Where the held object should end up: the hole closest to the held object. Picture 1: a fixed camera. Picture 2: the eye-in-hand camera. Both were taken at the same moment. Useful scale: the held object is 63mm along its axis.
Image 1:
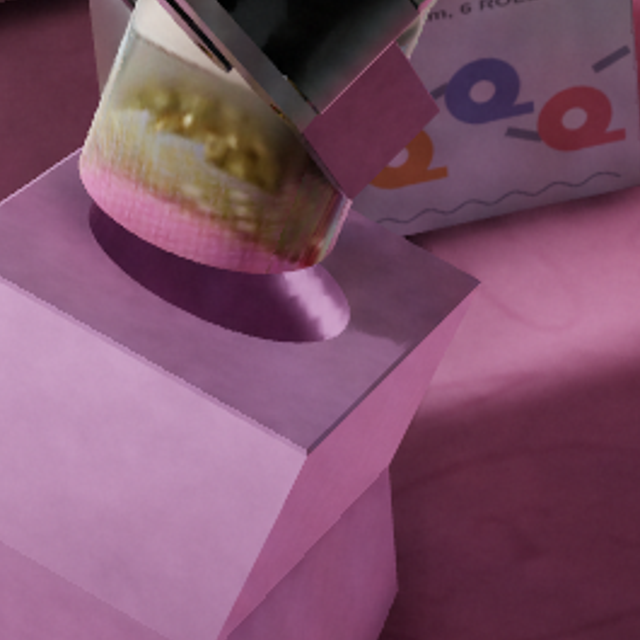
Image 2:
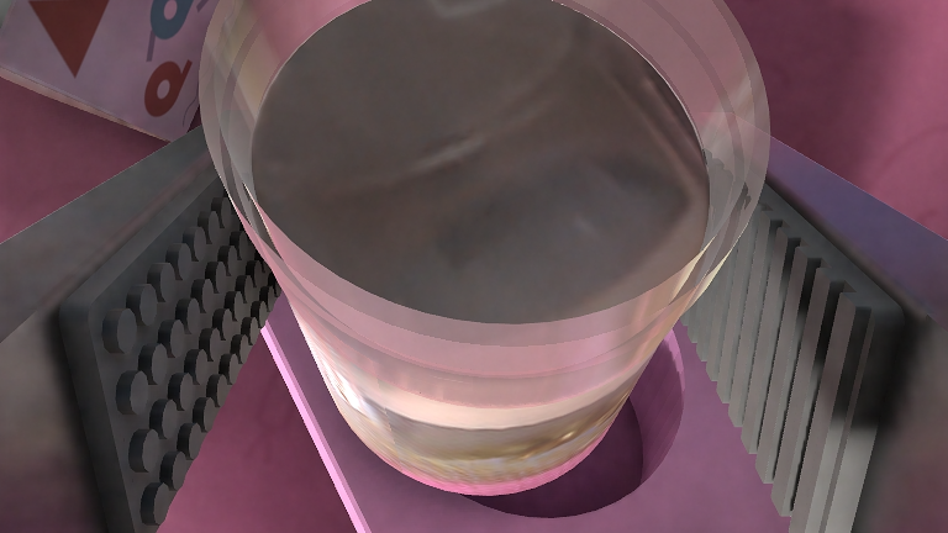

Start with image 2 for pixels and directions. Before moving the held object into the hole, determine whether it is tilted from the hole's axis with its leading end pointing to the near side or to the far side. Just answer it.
Far side

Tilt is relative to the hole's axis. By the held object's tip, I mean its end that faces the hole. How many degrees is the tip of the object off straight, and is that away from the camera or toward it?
5.9°, away from the camera

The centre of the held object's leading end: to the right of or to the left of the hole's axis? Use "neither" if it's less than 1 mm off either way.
Left
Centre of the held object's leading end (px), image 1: [206, 202]
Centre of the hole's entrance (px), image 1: [219, 263]
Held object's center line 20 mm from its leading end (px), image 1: [241, 111]
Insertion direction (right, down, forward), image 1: [-0.39, 0.83, 0.39]
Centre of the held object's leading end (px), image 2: [472, 329]
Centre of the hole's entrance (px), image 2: [527, 352]
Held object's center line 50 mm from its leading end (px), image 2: [478, 147]
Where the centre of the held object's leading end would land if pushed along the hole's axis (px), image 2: [471, 350]
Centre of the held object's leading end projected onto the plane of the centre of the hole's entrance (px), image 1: [190, 235]

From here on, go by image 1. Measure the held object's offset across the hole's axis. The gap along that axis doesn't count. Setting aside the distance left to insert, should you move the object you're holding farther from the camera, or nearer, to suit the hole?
Nearer

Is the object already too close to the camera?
No
